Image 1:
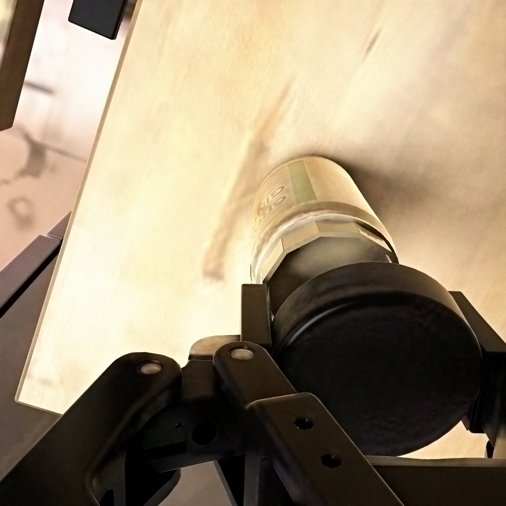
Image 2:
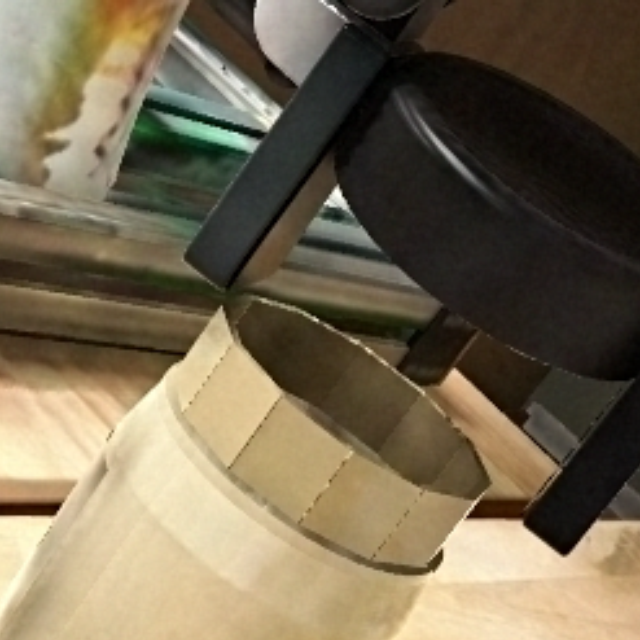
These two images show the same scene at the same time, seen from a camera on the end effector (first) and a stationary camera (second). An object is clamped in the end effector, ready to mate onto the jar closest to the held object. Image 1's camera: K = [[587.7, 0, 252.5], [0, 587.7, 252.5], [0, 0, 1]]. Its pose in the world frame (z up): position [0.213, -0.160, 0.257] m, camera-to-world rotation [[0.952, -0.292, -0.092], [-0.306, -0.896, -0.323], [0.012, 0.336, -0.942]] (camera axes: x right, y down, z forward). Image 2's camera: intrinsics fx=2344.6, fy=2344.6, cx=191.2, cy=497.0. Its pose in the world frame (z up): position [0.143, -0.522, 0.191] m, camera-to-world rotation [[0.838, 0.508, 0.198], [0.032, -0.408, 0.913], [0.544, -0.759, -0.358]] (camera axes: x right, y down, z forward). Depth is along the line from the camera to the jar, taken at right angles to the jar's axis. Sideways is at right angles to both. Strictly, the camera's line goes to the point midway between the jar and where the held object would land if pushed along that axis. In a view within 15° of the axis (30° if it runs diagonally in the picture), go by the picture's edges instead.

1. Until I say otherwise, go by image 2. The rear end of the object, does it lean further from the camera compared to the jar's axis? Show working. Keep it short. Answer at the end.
Leading end at (494, 259)
10 mm back along its center line: (539, 197)
If it were straight, that would be at (541, 196)
The difference has a component of 1.8 px nearer to the camera
At about 1.43 px/mm, that's 1.8 / 1.43 = 1.3 mm
Its rear end leans asin(1.3 / 10) = 7° that way, so its leading end points further from the camera
Answer: no

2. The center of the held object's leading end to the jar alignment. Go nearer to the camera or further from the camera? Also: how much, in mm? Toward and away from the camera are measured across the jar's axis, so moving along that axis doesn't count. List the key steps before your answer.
Image 2: leading end at (494, 259), jar at (357, 394)
Image 1: leading end at (363, 346), jar at (333, 301)
Let g be the gap along the axis, d the offset away from image 2's camera, and s the offset to the right in image 2
s ≈ 3.9 mm
In image 2 it looks 24.1 mm out along the axis: 0.96 g + 0.29 d = 24.1
In image 1 it looks 12.7 mm out along the axis: 0.43 g - 0.86 d + 0.25 s = 12.7
Solving: g = 25.4 mm, d = -0.9 mm
Answer: further, 0.9 mm

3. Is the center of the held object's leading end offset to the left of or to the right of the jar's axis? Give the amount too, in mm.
right, 3.9 mm
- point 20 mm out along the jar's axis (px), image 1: (344, 334)
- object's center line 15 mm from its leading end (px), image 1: (375, 385)
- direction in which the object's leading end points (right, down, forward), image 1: [-0.01, -0.45, 0.89]
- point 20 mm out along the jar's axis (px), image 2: (445, 273)
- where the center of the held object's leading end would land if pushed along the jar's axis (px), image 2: (380, 413)
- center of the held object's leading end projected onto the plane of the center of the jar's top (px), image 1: (347, 303)

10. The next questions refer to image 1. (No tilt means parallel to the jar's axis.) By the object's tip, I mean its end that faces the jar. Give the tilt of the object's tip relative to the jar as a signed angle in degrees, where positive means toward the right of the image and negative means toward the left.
+3°

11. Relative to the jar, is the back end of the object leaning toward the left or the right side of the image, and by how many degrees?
Toward the left side, 3 degrees
